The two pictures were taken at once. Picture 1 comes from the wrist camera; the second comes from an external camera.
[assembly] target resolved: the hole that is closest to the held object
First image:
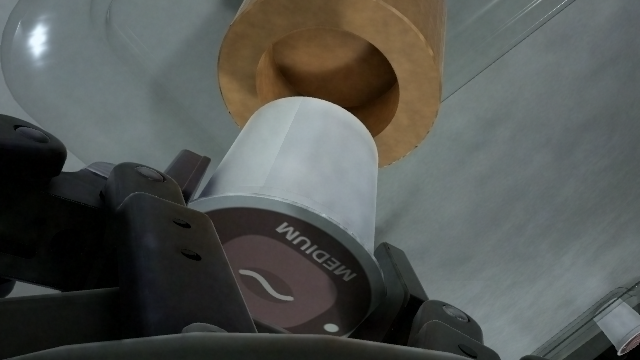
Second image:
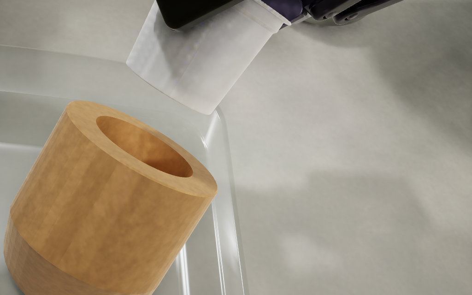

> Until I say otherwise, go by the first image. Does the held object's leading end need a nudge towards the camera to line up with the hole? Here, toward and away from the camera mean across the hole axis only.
yes
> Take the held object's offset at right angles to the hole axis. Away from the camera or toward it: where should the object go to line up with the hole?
Toward it
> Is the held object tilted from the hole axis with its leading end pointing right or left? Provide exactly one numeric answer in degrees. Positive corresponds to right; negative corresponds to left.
1
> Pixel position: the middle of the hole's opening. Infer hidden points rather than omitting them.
(326, 91)
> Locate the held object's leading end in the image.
(309, 153)
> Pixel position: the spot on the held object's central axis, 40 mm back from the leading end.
(271, 269)
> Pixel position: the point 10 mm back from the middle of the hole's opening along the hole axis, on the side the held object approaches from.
(320, 112)
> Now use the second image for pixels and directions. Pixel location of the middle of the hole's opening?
(145, 145)
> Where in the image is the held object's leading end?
(168, 88)
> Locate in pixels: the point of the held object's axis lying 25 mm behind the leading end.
(204, 29)
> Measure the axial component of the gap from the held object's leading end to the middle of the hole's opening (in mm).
23.1 mm
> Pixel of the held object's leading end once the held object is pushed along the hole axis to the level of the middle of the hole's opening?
(137, 140)
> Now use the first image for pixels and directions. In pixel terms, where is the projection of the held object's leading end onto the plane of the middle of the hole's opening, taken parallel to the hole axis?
(324, 101)
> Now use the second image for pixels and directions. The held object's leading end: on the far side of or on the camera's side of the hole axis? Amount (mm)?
far side, 0.5 mm
